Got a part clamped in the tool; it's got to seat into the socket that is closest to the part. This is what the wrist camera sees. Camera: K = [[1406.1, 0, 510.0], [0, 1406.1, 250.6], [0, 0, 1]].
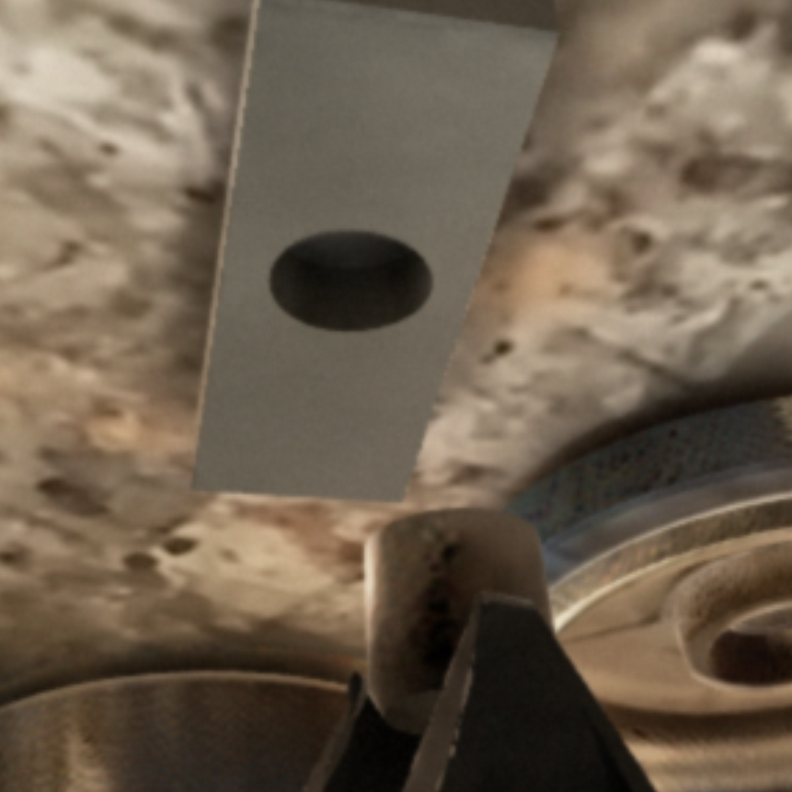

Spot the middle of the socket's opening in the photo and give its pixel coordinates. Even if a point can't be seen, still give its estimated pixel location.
[351, 283]

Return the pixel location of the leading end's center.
[452, 546]

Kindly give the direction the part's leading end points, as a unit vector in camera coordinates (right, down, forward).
[-0.09, -0.80, 0.60]

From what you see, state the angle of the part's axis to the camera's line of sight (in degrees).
65.1°

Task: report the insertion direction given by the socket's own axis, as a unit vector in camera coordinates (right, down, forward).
[-0.09, -0.73, 0.68]

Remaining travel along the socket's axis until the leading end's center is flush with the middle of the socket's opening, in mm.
34.9 mm

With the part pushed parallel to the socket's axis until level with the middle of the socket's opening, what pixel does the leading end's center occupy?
[435, 279]

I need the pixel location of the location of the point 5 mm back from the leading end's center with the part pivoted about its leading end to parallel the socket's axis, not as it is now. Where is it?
[455, 592]

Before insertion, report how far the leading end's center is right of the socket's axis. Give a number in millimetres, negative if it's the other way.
9.5

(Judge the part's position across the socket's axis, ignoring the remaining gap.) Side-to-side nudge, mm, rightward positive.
-9.5 mm

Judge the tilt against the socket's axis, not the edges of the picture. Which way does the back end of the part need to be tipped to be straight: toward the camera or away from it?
The back end needs to be tipped toward the camera.

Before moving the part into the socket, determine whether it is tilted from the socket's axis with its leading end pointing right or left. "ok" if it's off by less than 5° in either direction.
ok
